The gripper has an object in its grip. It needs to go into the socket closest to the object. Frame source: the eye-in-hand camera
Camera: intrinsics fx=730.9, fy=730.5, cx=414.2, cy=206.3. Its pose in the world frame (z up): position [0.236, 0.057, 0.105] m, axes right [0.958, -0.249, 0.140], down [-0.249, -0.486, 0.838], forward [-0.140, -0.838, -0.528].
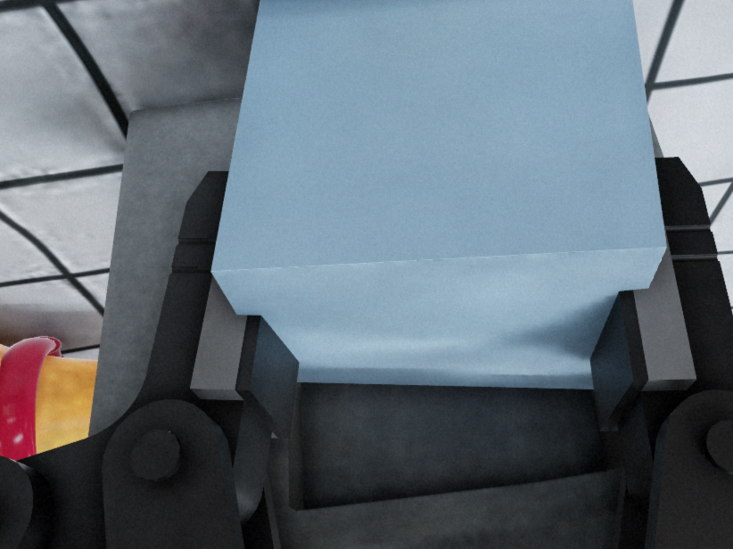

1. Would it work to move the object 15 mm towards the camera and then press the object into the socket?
Not yet. Tilt the object's rear end 4° away from the camera, pivoting on its leading end. Turn it 8° counterclockwise, as seen from its rear end. Then make that move, and guide it straight in.
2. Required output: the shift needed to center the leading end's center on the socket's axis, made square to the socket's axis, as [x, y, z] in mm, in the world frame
[-2.4, 0.6, 14.3]
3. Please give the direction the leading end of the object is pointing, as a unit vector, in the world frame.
[-0.21, -0.98, -0.06]
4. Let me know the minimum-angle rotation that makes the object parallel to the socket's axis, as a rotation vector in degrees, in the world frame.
[-3, 1, -1]
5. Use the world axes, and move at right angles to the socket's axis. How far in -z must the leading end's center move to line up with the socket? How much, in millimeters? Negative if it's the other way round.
-14
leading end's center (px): (441, 239)
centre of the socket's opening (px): (440, 328)
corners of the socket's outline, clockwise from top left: (284, 211), (559, 184), (632, 471), (289, 511)
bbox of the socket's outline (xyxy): [284, 184, 632, 511]
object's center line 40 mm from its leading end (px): (442, 100)
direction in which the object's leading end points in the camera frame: [0.03, 0.47, 0.88]
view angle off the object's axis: 26°
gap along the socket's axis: 5 mm
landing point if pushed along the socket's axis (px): (441, 252)
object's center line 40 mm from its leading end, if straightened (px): (444, 84)
